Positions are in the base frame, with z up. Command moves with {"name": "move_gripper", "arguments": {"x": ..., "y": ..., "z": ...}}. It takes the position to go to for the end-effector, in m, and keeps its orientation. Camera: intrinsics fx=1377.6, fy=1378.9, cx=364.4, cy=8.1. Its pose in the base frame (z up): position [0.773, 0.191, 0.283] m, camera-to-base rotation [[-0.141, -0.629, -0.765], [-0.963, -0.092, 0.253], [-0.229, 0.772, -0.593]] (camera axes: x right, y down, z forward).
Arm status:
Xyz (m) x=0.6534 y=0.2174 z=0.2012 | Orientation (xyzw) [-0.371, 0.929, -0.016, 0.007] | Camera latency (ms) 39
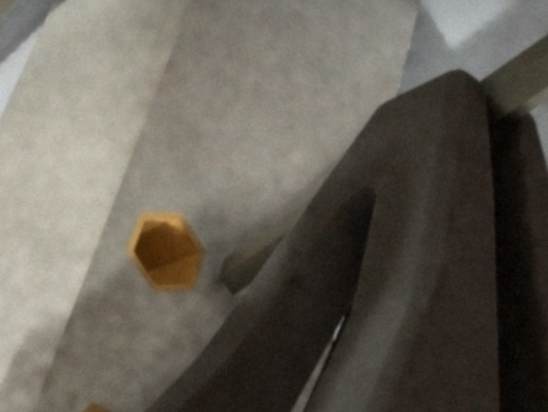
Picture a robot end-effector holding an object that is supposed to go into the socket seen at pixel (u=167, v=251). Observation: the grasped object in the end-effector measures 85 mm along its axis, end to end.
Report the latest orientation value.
[-0.371, 0.929, -0.016, 0.007]
